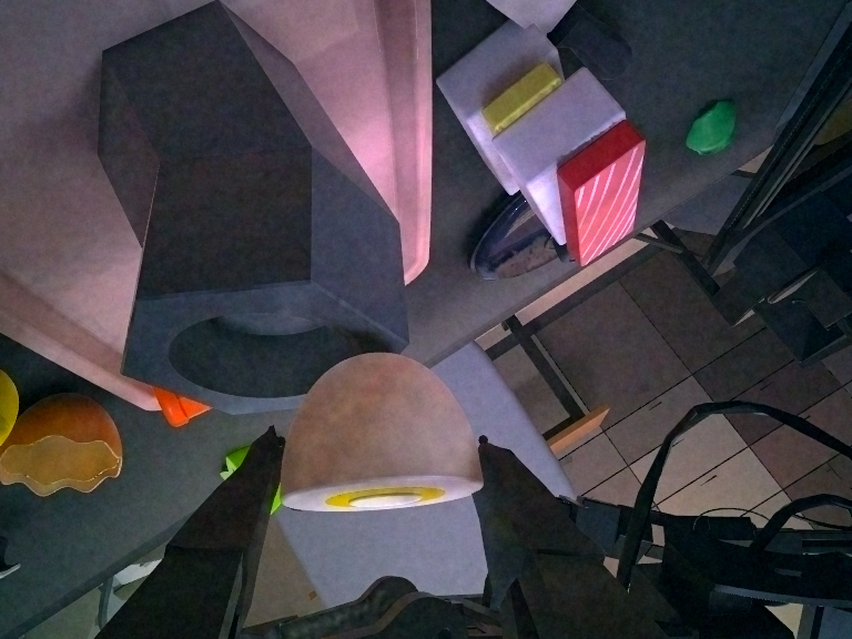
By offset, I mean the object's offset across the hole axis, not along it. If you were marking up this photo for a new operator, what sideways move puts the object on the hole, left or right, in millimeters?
Left, 23.5 mm
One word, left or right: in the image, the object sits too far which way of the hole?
right
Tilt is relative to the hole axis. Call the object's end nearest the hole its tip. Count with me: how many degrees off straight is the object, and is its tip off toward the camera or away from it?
8 degrees, toward the camera.
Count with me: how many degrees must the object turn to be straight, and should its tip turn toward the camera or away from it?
8 degrees, away from the camera.
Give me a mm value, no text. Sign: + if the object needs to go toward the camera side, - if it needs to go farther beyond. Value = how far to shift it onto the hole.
-7.2
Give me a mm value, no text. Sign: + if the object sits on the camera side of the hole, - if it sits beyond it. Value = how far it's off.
7.2
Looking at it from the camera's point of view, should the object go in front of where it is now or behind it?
behind
